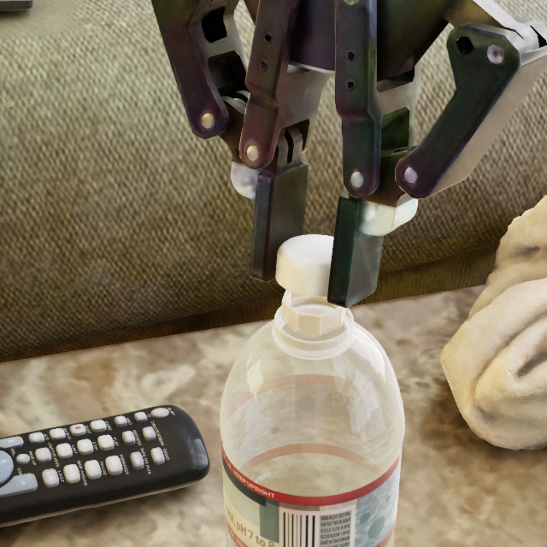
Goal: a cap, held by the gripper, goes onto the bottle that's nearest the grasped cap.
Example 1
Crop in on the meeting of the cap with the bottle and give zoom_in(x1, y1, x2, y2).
zoom_in(270, 230, 390, 350)
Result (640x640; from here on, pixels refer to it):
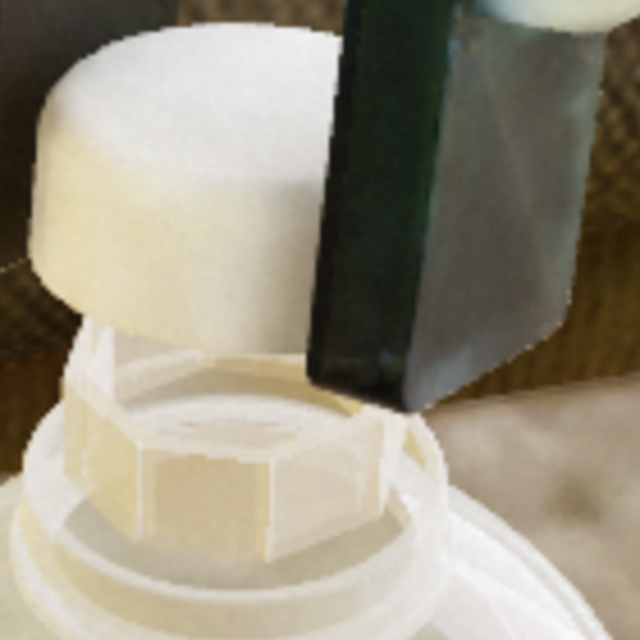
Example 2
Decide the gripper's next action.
Swing the cap's top 2° left and 11° to the near side, pivoting on its bottom. Move the cap 2.3 mm to the near side. Then slide it straight on.
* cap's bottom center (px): (246, 261)
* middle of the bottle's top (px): (235, 358)
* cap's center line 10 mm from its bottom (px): (255, 115)
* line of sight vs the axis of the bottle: 53°
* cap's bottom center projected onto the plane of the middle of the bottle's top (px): (244, 335)
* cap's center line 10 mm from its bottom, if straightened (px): (248, 130)
